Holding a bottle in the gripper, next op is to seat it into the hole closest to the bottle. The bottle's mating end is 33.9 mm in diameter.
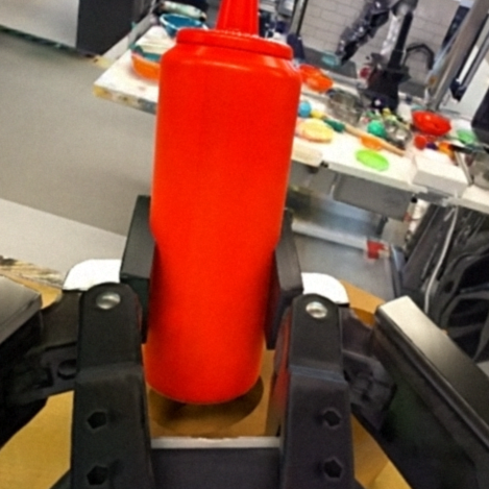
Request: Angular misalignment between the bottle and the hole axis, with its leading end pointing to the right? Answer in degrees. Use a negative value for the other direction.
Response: -10.6
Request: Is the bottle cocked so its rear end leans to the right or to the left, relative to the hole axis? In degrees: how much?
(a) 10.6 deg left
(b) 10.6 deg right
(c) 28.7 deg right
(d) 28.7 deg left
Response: b
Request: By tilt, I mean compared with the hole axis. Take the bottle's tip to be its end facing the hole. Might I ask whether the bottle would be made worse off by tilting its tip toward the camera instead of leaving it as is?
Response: Yes
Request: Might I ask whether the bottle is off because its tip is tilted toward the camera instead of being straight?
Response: Yes
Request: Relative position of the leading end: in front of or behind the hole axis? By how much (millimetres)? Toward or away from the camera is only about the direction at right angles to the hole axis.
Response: in front, 5.6 mm
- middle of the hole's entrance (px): [205, 391]
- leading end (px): [200, 372]
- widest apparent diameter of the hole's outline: 119 px
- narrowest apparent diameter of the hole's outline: 73 px
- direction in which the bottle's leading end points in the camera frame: [-0.14, 0.96, 0.26]
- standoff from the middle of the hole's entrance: 11.2 mm
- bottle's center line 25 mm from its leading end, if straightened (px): [192, 294]
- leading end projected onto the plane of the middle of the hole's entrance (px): [204, 404]
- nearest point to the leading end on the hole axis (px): [202, 360]
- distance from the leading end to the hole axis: 5.7 mm
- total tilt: 10.9 deg
